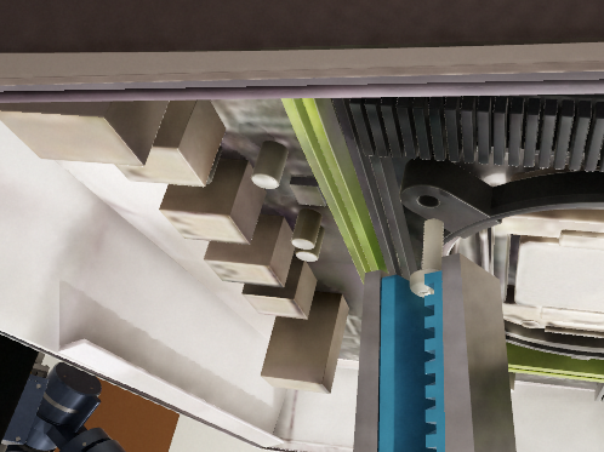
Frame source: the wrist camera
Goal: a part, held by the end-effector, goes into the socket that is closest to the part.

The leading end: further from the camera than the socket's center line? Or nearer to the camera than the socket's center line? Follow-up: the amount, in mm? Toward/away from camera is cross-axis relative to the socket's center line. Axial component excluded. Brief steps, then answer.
Leading end at (434,222), socket at (428,201)
Gap along the axis ≈ 3.3 mm
Pushed straight in, it lands at (436,207)
Its miss has a component of 4.4 px further from the camera
Scale that way ≈ 2.54 px/mm
Offset = 4.4 / 2.54 = 1.7 mm
Answer: 1.7 mm further
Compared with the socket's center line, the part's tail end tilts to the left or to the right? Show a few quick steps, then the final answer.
Leading end at (434,222)
10 mm back along its center line: (432,267)
If it were straight, that would be at (426,266)
The difference has a component of 5.7 px to the right
At about 5.2 px/mm, that's 5.7 / 5.2 = 1.1 mm
Its tail end leans asin(1.1 / 10) = 6° that way, so its leading end points to the left
Answer: Right
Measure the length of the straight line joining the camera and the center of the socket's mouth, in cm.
13.0 cm
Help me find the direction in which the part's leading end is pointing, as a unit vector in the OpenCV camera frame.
[0.05, -0.91, 0.42]
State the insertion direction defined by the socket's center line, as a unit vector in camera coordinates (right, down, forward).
[0.16, -0.89, 0.42]
